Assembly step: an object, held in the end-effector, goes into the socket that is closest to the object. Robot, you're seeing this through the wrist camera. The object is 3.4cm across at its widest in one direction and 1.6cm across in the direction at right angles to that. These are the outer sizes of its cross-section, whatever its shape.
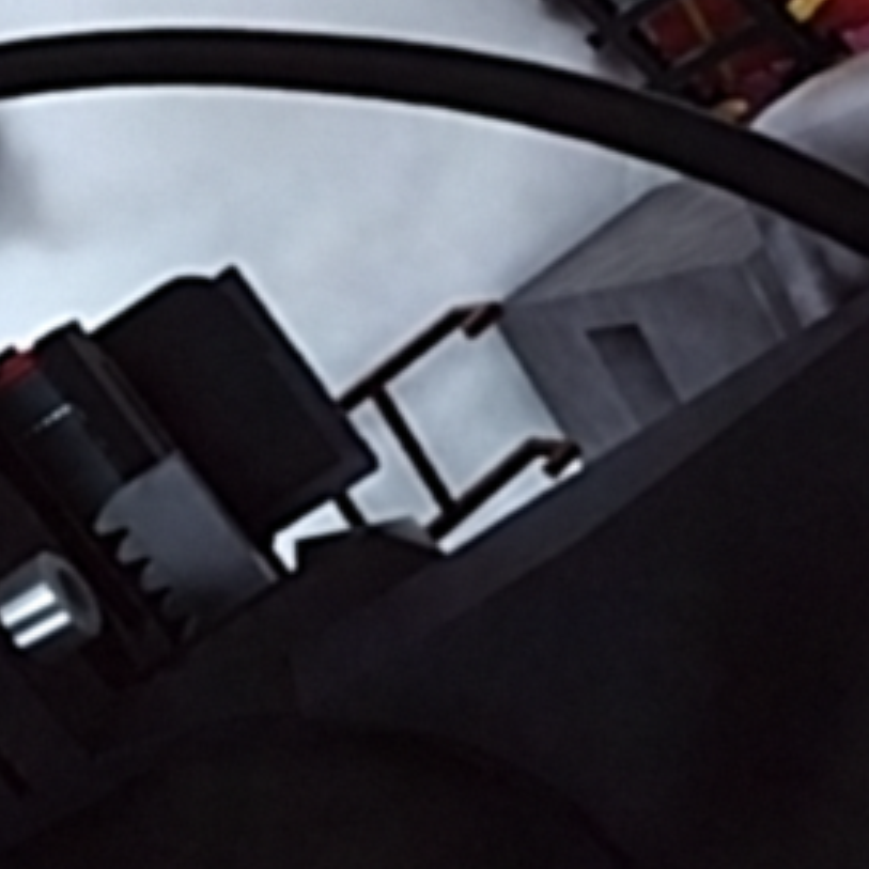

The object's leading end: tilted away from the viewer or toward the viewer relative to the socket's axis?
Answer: Away
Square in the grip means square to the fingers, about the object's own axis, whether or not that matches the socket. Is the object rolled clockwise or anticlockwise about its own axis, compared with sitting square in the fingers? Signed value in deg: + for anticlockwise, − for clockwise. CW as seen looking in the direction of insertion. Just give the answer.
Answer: -5
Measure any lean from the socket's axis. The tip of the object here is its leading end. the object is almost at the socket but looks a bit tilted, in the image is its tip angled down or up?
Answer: its tip is angled up.
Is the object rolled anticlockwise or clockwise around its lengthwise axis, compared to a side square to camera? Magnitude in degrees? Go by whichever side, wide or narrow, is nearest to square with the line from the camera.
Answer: Clockwise, 21°
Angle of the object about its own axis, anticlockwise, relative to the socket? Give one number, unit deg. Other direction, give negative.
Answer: -5
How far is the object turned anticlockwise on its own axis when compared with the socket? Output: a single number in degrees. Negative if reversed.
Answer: -5
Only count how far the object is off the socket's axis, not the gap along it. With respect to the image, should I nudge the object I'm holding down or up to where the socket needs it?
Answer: down
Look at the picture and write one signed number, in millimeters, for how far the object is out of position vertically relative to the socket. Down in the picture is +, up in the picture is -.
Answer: -20.0 mm
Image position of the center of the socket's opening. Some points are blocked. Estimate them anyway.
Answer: (654,405)
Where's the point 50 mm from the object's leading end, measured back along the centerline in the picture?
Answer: (318,542)
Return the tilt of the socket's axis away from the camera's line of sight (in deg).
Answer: 63°
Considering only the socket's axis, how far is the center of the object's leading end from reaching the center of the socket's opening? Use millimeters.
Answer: 19.6 mm
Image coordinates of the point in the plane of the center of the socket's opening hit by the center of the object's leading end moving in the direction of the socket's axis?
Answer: (595,319)
